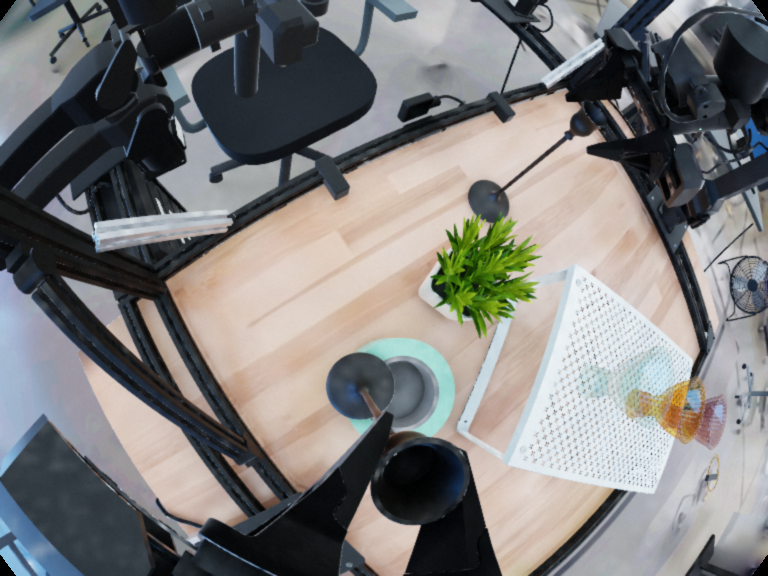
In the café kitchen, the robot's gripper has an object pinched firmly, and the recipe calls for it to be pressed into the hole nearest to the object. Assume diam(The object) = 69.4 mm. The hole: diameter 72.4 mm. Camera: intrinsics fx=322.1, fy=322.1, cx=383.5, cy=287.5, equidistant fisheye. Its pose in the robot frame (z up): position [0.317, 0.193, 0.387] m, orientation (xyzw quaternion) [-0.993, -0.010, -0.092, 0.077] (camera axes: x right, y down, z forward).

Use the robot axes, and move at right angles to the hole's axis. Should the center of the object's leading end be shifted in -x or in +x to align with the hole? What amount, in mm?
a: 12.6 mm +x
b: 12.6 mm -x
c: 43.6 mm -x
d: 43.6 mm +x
d
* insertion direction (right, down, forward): [-0.18, 0.15, 0.97]
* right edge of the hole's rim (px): (434, 393)
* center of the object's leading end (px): (360, 386)
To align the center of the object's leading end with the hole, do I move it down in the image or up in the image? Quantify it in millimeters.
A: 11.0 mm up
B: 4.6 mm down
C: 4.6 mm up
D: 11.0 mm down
D
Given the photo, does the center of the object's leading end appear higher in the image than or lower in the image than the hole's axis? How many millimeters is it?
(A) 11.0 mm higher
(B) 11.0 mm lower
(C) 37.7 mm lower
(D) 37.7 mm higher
A
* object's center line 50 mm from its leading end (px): (365, 394)
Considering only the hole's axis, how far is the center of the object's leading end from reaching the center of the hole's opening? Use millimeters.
Unclear at this size: probably 0 to 11 mm. A closer look would settle it.
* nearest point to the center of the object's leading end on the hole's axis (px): (402, 395)
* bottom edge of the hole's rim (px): (401, 427)
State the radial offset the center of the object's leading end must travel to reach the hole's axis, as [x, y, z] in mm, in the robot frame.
[43.6, -10.7, 0.0]
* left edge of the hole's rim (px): (367, 396)
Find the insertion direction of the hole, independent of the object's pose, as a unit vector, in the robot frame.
[0.00, 0.00, -1.00]
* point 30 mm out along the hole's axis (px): (409, 400)
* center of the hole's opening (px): (401, 394)
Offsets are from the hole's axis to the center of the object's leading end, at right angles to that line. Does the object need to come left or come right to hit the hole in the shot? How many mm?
Right, 43.6 mm
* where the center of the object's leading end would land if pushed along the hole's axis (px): (360, 385)
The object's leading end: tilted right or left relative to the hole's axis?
right
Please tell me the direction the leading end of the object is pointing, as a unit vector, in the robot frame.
[0.03, 0.00, -1.00]
